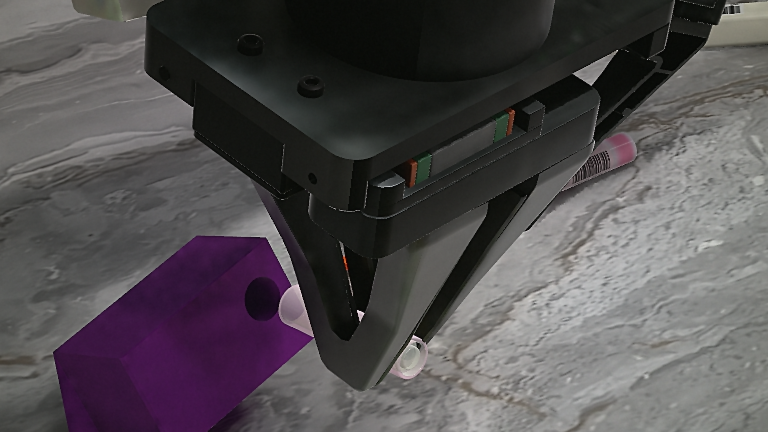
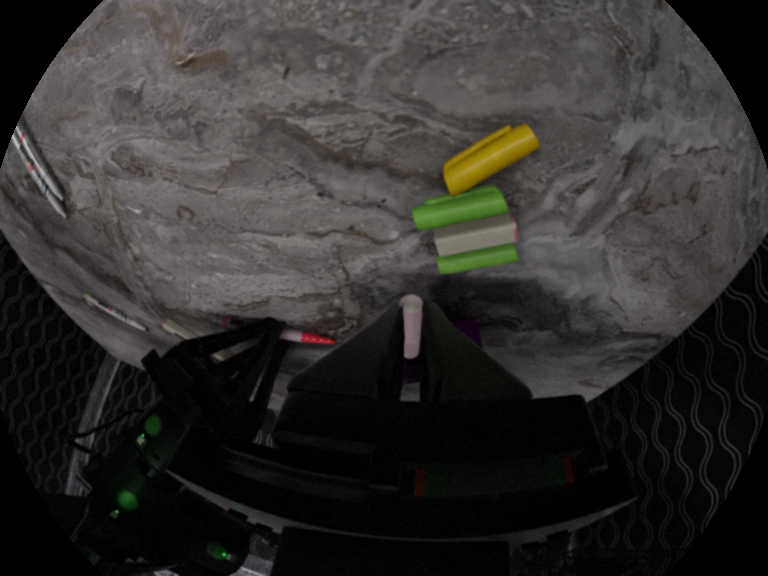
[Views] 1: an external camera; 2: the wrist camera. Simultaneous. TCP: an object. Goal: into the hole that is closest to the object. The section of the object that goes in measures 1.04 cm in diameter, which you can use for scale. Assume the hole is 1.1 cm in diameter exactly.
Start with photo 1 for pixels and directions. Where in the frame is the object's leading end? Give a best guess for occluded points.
(293, 304)
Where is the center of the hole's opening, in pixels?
(262, 299)
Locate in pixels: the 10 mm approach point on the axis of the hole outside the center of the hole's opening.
(287, 300)
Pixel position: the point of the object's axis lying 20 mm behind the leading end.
(350, 330)
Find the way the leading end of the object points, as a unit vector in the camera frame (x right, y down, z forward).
[-0.70, -0.29, 0.65]
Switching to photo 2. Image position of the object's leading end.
(409, 350)
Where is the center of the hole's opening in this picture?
(413, 357)
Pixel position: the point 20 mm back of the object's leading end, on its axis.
(410, 330)
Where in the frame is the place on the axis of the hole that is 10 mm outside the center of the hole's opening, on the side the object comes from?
(414, 354)
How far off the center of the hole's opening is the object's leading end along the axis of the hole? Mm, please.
8.5 mm
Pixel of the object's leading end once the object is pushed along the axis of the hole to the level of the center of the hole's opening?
(409, 353)
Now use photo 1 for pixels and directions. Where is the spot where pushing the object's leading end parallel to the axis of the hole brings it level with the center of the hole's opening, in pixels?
(272, 302)
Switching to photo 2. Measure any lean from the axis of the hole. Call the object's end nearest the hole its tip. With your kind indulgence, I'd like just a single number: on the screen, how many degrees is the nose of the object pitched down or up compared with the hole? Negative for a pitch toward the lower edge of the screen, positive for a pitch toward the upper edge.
-18°
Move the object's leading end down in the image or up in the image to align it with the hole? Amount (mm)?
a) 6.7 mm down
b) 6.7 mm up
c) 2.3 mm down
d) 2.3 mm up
c
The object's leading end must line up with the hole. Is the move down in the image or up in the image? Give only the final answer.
down
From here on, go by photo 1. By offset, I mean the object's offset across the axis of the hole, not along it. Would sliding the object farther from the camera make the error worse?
Yes
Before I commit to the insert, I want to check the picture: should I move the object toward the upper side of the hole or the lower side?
Move it toward the upper side in the picture.
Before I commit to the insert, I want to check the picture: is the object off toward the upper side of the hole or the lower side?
It's off toward the lower side in the picture.
